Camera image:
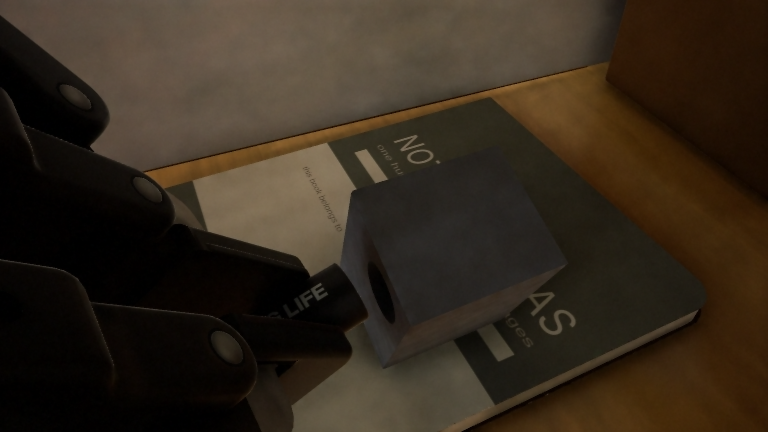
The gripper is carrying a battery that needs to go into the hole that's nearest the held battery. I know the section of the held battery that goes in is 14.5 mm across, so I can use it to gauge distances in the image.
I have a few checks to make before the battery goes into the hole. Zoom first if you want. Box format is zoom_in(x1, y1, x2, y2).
zoom_in(260, 200, 450, 390)
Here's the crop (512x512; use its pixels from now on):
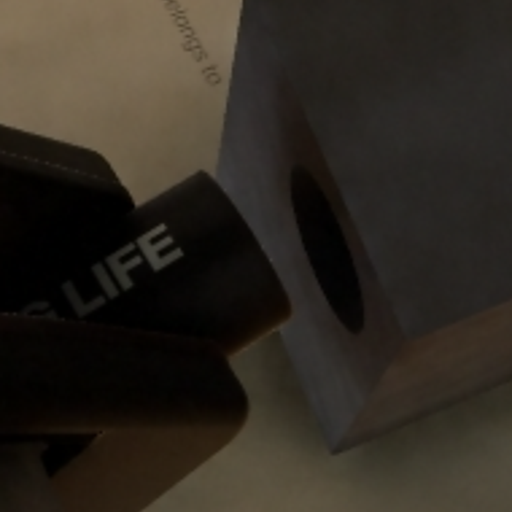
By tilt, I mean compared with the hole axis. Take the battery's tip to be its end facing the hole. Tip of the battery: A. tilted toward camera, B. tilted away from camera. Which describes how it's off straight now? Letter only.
A
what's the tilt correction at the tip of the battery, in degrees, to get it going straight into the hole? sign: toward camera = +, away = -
-6°
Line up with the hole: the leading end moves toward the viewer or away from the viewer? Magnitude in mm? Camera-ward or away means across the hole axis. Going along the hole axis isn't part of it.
5.5 mm away
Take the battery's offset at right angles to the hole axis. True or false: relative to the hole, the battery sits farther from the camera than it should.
False
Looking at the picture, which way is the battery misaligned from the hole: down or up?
Up
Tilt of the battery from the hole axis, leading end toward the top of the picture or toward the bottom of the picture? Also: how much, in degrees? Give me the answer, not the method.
12° up
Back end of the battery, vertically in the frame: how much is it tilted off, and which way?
12°, down
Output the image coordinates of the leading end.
[249, 240]
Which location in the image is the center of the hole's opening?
[325, 249]
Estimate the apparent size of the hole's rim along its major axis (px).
181
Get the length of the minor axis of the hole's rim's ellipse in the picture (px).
41
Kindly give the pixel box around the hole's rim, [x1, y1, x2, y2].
[289, 164, 364, 334]
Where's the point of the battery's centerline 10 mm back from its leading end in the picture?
[143, 308]
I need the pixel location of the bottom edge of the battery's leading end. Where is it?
[296, 316]
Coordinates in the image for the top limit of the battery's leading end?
[203, 166]
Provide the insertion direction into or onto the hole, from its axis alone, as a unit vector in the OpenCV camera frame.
[0.91, -0.30, 0.28]
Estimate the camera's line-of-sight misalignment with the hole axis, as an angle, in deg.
77
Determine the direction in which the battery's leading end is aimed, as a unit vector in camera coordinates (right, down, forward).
[0.83, -0.51, 0.21]
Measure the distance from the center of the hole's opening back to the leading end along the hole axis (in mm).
7.0
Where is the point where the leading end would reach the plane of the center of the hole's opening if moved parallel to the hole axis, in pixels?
[328, 211]
